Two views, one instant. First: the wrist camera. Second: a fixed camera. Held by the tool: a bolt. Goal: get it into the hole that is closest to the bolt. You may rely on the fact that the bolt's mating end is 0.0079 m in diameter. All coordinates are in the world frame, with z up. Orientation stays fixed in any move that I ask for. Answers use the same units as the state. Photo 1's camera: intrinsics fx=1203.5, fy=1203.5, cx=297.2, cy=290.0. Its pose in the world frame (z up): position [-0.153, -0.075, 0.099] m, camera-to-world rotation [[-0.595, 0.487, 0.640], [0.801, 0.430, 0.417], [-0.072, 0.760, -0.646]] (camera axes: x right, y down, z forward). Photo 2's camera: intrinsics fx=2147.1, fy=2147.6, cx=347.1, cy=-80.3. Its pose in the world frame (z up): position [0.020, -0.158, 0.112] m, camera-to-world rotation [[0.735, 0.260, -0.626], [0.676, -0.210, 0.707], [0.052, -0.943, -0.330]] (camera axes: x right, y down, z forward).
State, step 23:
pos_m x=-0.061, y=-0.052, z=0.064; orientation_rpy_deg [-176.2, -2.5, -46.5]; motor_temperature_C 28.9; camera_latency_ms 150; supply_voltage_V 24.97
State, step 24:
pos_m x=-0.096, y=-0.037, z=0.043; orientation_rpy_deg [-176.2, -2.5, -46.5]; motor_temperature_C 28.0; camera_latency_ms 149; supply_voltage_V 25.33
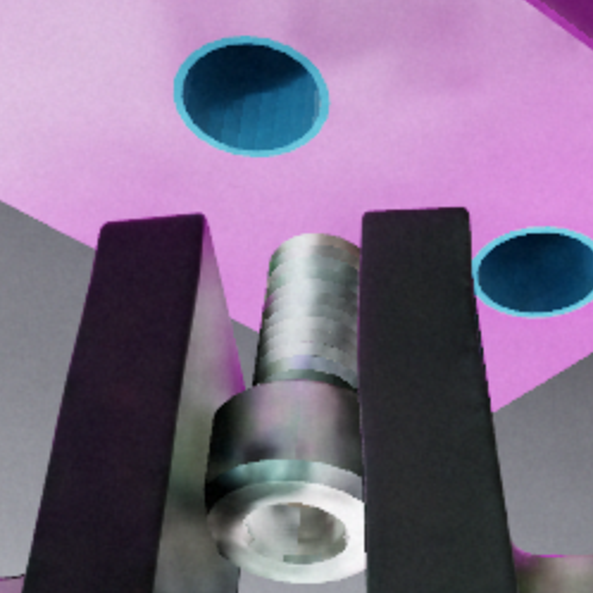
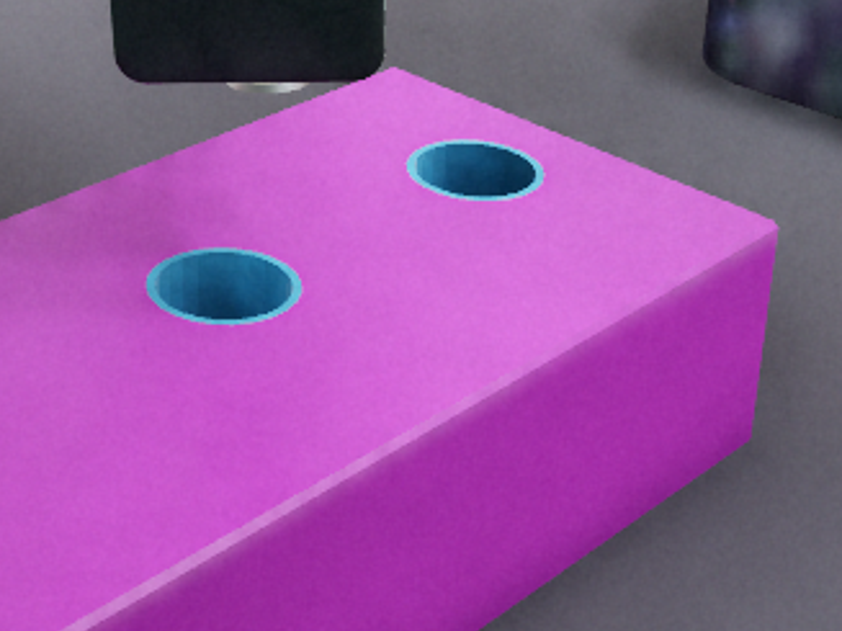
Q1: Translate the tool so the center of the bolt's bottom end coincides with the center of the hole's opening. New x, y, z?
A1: x=-0.094, y=-0.044, z=0.026
